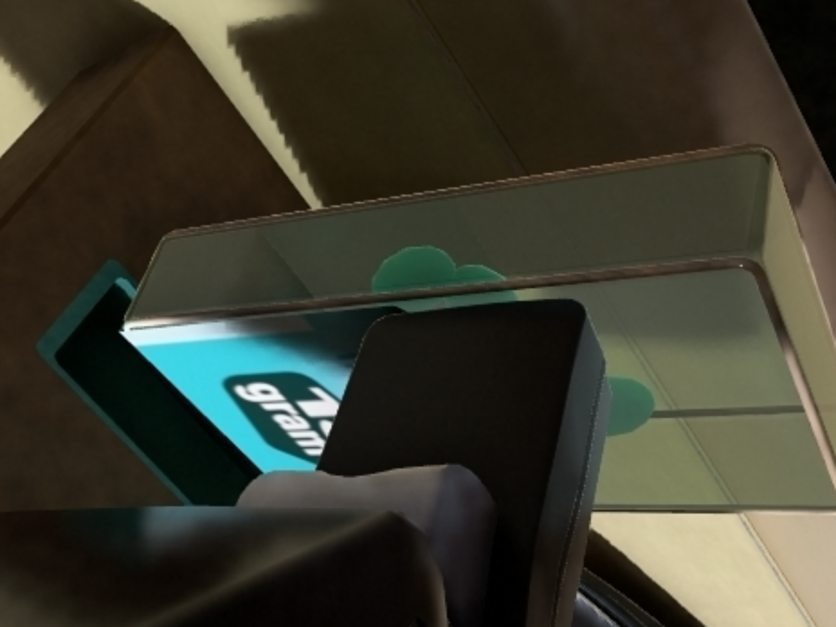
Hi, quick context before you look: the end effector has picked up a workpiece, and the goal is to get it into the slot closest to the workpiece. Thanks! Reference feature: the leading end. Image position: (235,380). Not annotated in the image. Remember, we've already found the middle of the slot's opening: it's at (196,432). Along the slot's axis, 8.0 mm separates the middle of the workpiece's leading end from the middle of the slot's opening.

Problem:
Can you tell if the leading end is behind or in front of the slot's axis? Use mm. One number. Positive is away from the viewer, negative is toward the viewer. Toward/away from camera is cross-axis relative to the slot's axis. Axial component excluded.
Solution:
0.9

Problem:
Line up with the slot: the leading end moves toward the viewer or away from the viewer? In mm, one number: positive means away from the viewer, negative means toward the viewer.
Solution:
-0.9

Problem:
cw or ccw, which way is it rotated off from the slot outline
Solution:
ccw

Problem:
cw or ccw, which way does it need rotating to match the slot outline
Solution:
cw

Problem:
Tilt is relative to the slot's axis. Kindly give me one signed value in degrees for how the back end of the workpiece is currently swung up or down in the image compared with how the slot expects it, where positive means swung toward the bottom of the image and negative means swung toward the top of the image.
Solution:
+3.3°

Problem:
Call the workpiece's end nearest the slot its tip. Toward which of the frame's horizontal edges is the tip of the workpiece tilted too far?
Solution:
Toward the top edge

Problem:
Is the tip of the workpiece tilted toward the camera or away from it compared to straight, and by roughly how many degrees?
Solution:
Toward the camera, 11.1°

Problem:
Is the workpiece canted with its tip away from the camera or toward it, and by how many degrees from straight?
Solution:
Tip toward the camera, 11.1°

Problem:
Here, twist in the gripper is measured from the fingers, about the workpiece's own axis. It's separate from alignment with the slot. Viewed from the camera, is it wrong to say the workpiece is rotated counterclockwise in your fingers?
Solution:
No
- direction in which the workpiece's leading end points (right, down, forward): [-0.83, 0.06, 0.55]
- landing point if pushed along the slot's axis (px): (195,386)
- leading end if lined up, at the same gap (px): (236,428)
